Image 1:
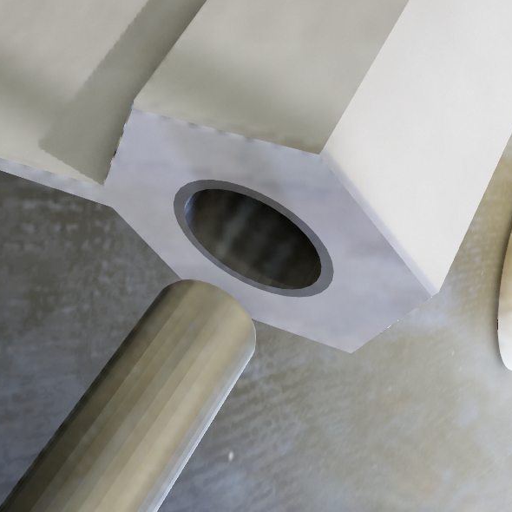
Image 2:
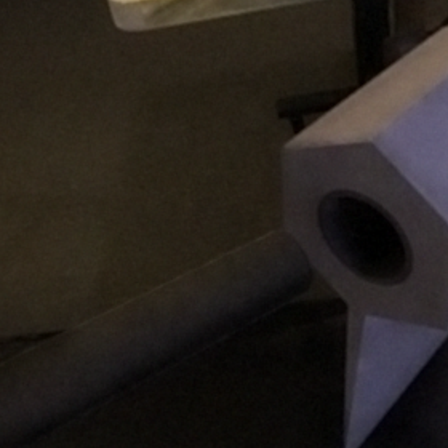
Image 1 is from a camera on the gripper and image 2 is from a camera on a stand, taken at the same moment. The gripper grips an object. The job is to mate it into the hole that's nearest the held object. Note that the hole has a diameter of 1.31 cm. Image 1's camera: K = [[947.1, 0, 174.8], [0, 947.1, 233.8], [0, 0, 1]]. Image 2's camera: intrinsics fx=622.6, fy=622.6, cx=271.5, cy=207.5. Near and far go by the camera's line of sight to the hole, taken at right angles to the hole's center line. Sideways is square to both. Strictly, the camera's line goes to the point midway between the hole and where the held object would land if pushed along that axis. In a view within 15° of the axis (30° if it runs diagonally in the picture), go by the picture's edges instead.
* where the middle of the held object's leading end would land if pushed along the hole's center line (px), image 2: [342, 216]
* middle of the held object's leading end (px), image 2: [295, 259]
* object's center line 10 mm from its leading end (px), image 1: [147, 409]
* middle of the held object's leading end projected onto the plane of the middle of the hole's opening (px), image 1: [265, 223]
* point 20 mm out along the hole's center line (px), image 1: [134, 438]
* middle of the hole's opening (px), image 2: [362, 238]
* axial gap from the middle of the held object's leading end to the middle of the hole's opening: 9.8 mm
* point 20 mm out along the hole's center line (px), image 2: [260, 336]
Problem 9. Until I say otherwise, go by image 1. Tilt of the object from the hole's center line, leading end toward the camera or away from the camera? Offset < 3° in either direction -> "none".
away
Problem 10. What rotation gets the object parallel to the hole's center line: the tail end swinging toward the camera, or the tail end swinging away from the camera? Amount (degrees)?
13° away
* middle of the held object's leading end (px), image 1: [210, 316]
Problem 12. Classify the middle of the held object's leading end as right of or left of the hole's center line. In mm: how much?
0.3 mm right
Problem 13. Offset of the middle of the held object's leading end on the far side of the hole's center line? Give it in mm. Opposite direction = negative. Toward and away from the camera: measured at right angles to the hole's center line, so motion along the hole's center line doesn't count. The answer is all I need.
-3.9
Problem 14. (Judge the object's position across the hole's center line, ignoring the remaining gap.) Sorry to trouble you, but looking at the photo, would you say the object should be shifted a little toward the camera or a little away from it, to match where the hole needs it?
away
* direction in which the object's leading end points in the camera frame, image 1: [0.47, -0.61, 0.64]
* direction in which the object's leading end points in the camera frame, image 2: [0.82, -0.38, 0.44]
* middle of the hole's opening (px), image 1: [251, 241]
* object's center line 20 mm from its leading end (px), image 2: [149, 334]
